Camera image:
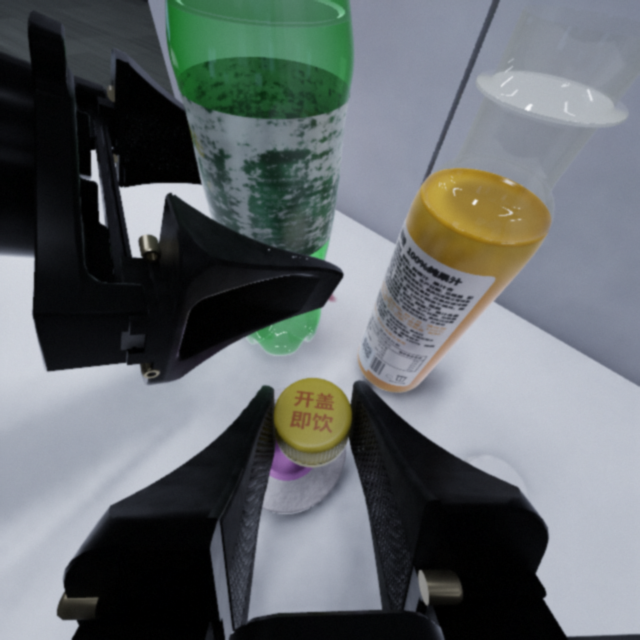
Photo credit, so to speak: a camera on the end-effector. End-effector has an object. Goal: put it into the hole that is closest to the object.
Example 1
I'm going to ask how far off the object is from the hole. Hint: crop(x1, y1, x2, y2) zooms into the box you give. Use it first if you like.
crop(230, 370, 410, 550)
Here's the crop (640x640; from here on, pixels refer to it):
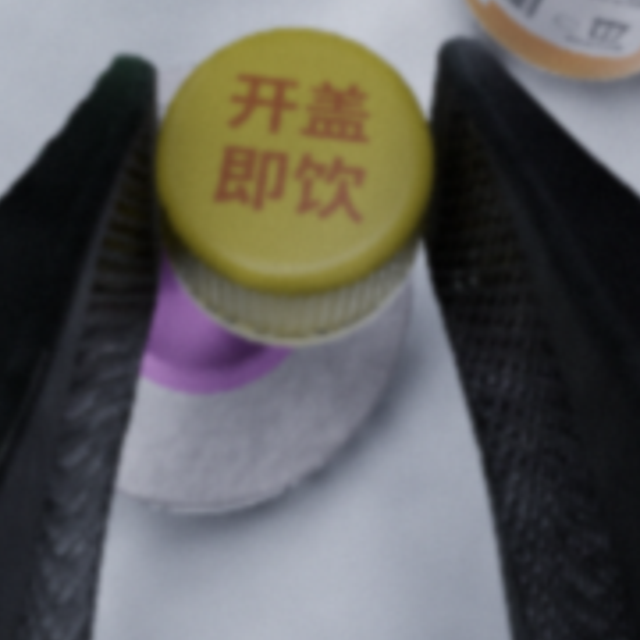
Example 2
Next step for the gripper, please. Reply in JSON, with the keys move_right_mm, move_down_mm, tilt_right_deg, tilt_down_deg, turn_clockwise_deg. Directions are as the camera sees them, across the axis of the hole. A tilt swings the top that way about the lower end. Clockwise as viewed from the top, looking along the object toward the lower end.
{"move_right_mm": -11.3, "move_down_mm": -6.2, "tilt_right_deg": 2, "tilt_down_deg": 7, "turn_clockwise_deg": 0}
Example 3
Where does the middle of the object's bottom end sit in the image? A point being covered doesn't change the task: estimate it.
[292, 206]
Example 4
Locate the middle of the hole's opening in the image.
[208, 260]
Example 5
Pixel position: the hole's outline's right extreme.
[306, 262]
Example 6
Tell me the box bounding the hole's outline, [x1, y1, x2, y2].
[109, 161, 306, 370]
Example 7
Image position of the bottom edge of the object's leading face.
[291, 348]
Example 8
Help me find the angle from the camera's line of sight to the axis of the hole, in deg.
12°
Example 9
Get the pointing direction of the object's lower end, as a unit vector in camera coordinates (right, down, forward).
[-0.04, 0.67, 0.74]
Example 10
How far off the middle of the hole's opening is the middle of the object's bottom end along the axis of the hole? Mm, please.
Can't tell exactly from nearly end-on: probably 41 to 61 mm. A look from the side would help.
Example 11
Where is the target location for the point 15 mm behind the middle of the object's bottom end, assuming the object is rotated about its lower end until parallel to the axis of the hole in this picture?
[299, 168]
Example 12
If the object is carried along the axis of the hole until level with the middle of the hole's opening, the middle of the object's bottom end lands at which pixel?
[275, 301]
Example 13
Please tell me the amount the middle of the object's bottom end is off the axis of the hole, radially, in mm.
13 mm
